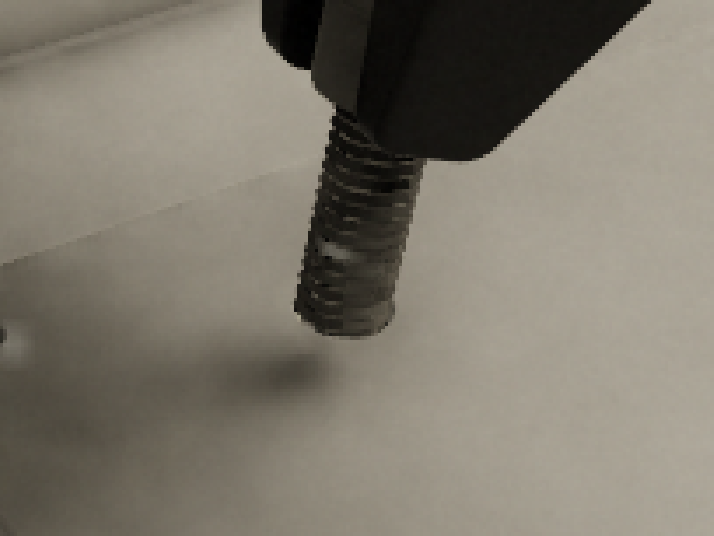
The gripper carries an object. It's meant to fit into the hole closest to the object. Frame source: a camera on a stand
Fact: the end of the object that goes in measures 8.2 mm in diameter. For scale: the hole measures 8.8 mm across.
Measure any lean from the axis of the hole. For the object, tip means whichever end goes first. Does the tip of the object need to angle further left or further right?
Further right
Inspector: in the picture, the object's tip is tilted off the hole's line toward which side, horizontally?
Left
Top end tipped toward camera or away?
away
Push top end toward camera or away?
toward
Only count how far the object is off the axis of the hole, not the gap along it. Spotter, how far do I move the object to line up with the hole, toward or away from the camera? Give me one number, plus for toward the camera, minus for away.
-9 mm
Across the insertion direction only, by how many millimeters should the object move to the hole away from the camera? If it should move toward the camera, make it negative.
+9 mm
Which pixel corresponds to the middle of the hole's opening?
(344, 306)
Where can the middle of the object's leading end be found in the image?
(340, 315)
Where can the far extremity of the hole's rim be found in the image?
(345, 277)
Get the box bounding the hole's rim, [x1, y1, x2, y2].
[295, 278, 394, 336]
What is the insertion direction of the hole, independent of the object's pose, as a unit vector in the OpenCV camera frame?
[-0.03, 0.76, 0.65]
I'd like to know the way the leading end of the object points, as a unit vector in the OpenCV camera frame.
[-0.19, 0.82, 0.53]
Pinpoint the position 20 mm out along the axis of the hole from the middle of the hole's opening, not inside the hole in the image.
(352, 112)
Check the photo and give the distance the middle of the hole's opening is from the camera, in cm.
18.1 cm
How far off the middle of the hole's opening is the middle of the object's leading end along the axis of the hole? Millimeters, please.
5 mm
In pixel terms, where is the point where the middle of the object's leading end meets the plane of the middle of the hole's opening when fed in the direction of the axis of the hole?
(338, 366)
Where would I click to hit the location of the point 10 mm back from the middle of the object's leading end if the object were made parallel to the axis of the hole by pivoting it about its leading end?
(344, 216)
